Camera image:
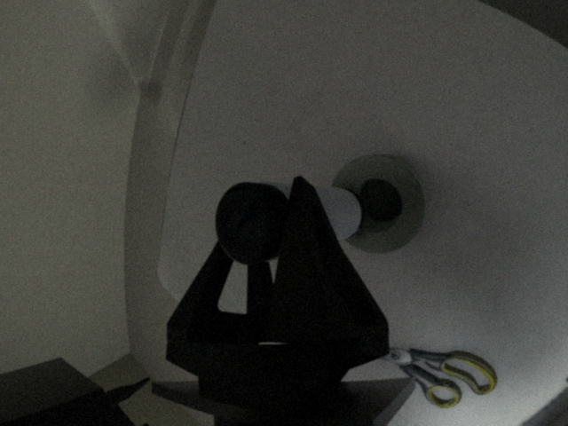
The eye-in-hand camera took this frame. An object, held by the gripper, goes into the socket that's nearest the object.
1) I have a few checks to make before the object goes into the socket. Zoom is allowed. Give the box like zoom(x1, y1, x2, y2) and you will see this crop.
zoom(190, 140, 440, 390)
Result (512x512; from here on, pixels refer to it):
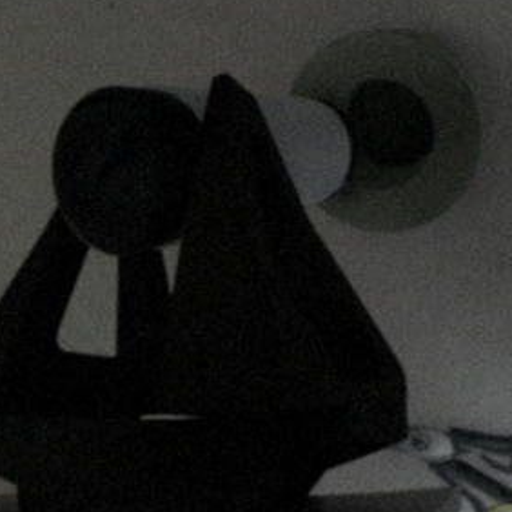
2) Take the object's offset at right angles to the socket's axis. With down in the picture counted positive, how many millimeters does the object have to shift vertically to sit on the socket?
-9 mm
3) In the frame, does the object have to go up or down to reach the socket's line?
It has to go up in the frame.
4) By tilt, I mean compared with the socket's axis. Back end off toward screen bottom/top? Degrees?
Toward screen top, 10°
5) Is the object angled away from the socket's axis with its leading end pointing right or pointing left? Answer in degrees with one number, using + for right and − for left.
2
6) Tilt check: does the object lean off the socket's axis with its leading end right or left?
right
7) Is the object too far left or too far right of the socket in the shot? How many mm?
Left, 28 mm
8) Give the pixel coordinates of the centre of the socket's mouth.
(378, 135)
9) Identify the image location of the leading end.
(308, 151)
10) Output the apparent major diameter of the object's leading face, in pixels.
105 px
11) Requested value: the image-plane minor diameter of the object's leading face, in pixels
98 px
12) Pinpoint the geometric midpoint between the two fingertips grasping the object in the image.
(172, 112)
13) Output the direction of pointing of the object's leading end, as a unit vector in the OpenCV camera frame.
[0.53, -0.04, 0.85]
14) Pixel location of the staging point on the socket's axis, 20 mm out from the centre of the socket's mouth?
(367, 146)
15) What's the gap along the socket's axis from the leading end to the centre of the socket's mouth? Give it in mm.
Unclear at this size: roughly 0 to 20 mm. A closer look would settle it.
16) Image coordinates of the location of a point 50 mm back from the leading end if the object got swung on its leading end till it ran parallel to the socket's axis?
(260, 184)
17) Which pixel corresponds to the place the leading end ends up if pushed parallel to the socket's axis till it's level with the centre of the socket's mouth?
(312, 148)
